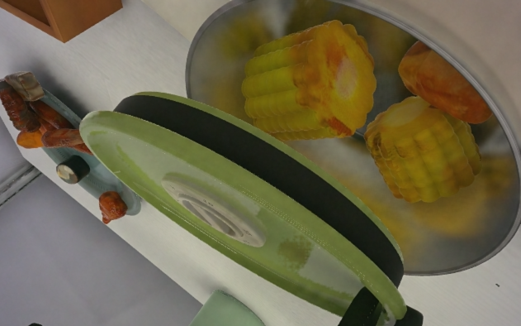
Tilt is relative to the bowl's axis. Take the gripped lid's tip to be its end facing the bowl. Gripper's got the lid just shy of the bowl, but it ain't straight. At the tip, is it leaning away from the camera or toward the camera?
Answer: Toward
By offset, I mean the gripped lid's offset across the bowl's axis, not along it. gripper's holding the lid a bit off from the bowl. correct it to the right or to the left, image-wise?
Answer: to the right
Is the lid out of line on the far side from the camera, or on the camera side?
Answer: On the far side from the camera, 17.8 mm.
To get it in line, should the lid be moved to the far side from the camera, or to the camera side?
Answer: To the camera side, 17.8 mm.
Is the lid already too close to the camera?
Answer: No
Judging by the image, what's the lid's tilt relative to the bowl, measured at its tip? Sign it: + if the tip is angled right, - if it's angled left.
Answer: -6.6°
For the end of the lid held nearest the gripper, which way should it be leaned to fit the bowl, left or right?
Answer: left
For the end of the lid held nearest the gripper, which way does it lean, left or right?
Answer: right
